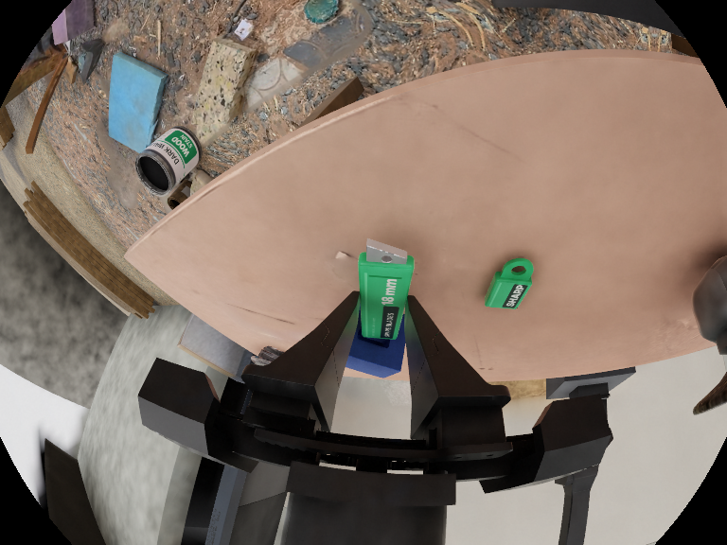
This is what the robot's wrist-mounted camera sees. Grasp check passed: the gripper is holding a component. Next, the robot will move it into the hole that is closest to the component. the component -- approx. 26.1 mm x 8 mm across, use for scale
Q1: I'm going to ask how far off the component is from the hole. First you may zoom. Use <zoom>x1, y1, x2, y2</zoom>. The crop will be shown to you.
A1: <zoom>330, 230, 530, 430</zoom>
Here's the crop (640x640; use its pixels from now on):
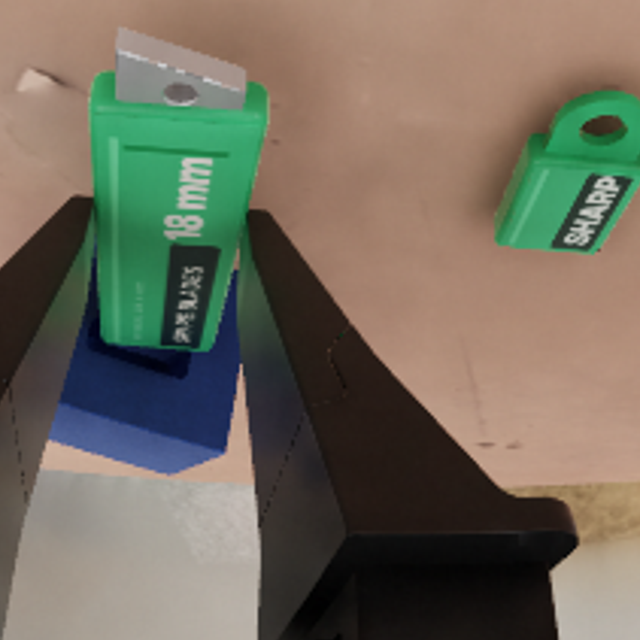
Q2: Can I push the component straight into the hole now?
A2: Not yet. Swing the component's tail end 20.1 degrees right and 3.4 degrees down in the image, pivoting on its leading end. Twist it 6.4 degrees clockwise, as seen from its tail end. Then slide it straight in.
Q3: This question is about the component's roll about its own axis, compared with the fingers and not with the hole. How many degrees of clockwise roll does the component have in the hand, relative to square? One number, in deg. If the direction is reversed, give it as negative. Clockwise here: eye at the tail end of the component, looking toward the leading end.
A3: 0.1
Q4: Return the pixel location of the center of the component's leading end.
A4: (157, 334)
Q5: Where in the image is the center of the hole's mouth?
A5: (139, 348)
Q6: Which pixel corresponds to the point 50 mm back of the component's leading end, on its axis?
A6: (167, 233)
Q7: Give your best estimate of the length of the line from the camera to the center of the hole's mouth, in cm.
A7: 21.6 cm
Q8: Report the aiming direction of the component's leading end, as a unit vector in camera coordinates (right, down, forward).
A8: [0.02, 0.56, 0.82]
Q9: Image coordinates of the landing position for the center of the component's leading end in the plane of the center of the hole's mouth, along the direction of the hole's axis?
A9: (140, 347)
